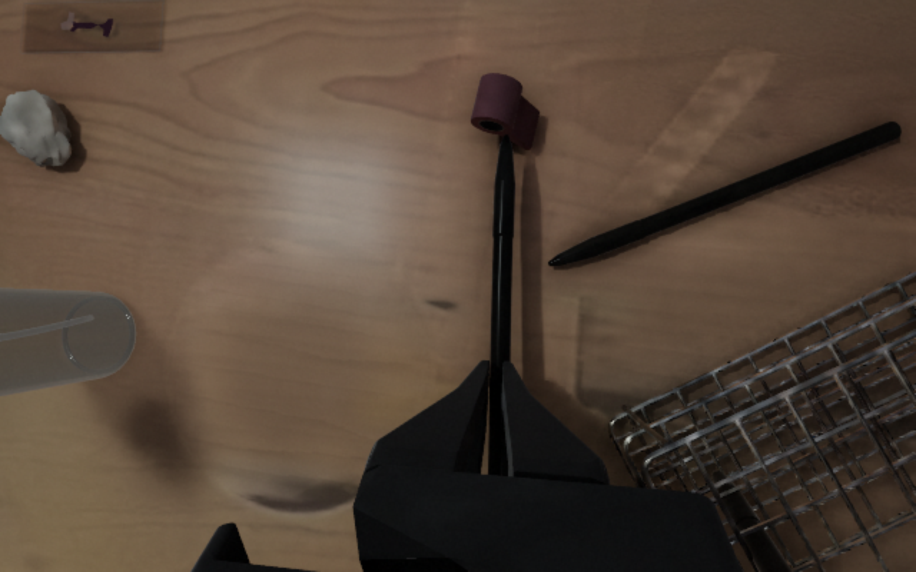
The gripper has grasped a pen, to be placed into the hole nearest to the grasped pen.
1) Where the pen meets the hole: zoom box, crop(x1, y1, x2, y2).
crop(430, 70, 580, 220)
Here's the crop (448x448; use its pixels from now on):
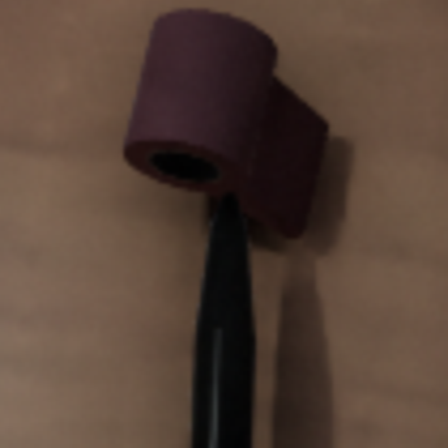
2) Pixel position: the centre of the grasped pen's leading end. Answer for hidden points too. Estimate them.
[229, 194]
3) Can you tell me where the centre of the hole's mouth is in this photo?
[184, 167]
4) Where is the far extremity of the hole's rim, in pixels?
[182, 179]
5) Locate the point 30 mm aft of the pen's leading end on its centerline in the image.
[223, 413]
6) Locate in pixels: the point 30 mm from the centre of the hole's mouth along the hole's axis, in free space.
[132, 384]
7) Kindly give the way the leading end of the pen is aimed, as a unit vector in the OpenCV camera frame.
[0.03, -0.99, 0.11]
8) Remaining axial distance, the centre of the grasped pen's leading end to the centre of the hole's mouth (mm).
2.1 mm
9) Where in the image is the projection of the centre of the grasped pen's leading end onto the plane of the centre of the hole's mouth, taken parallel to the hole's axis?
[232, 179]
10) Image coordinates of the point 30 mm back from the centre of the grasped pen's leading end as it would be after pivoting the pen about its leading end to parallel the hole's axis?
[177, 412]
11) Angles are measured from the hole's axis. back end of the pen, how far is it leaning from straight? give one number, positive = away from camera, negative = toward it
-5°
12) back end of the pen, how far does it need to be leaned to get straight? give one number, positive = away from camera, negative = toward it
+5°
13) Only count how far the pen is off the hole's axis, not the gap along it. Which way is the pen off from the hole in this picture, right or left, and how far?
Right, 6.6 mm
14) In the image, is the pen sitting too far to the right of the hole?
Yes
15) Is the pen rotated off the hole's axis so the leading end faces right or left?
left
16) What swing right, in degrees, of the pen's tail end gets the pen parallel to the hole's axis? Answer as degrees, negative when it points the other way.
-11
